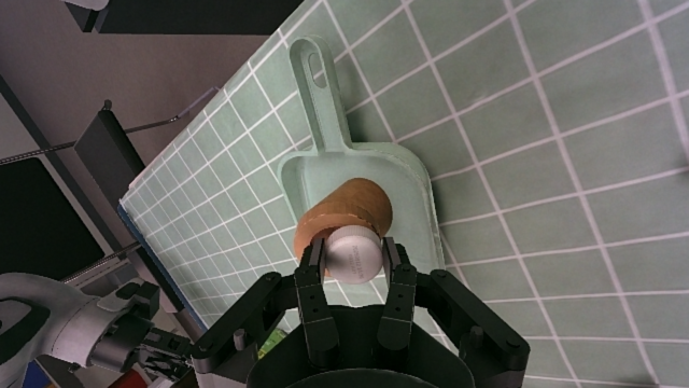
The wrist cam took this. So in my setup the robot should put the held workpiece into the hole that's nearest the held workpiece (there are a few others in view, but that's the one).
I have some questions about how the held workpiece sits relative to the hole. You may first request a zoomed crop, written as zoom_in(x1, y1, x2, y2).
zoom_in(290, 150, 460, 320)
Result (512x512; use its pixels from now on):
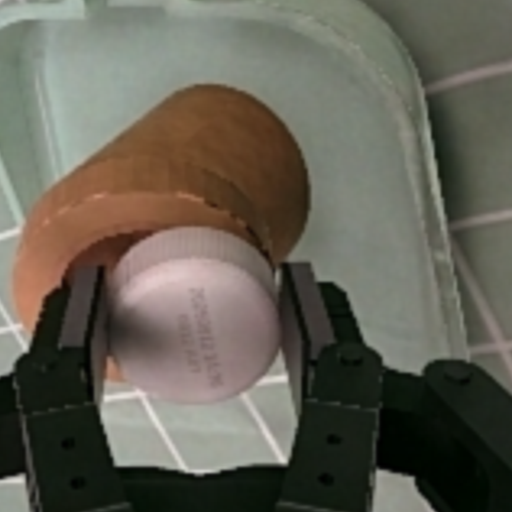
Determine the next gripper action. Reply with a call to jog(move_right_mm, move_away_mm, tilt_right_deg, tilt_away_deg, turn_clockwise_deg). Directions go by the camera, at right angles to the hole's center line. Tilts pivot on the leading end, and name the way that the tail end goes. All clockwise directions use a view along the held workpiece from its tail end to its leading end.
jog(-12.0, 5.1, 0, 8, 0)
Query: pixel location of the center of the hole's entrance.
(144, 296)
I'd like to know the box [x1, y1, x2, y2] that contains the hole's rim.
[60, 231, 228, 354]
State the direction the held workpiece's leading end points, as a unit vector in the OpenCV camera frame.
[0.00, -0.42, 0.91]
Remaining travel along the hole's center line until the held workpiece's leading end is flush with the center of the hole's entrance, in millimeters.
6.2 mm
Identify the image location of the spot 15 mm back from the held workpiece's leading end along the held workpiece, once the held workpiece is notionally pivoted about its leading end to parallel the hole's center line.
(194, 344)
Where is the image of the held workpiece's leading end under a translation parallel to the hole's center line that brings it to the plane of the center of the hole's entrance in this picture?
(191, 281)
